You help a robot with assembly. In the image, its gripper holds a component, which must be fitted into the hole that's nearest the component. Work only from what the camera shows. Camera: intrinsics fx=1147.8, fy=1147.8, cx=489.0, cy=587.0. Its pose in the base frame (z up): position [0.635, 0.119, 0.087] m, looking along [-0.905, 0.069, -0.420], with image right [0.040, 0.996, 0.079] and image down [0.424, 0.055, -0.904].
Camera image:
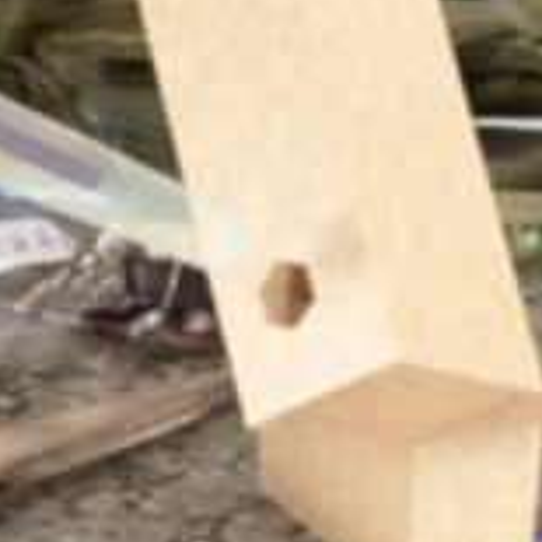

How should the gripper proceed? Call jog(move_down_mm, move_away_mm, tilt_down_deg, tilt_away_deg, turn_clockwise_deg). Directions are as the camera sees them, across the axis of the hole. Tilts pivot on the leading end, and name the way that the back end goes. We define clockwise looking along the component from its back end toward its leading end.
jog(3.8, -0.4, 5, 0, 0)
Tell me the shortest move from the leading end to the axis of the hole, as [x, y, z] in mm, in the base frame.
[1.0, -0.4, -3.6]
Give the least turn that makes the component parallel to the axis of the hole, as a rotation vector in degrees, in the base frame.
[3, 4, 0]
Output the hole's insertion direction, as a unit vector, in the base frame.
[-0.80, 0.53, -0.29]
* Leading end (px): [224, 243]
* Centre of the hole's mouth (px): [286, 294]
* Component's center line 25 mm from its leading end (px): [54, 168]
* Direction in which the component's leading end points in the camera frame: [0.45, 0.03, 0.89]
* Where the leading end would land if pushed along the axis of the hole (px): [290, 264]
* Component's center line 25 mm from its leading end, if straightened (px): [50, 188]
